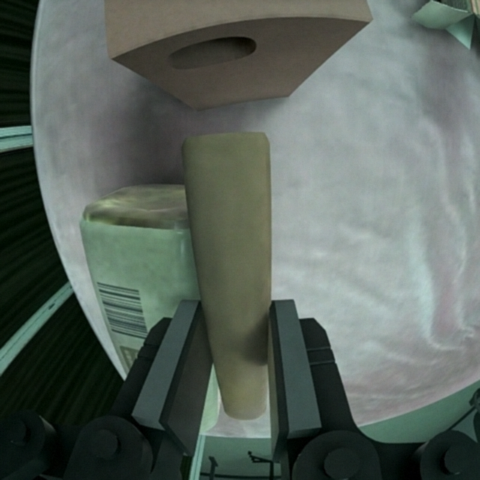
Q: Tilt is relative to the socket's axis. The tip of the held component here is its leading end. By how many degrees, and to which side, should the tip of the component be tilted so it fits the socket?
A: 7° to the left
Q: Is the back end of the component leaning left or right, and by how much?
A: Left, 7°
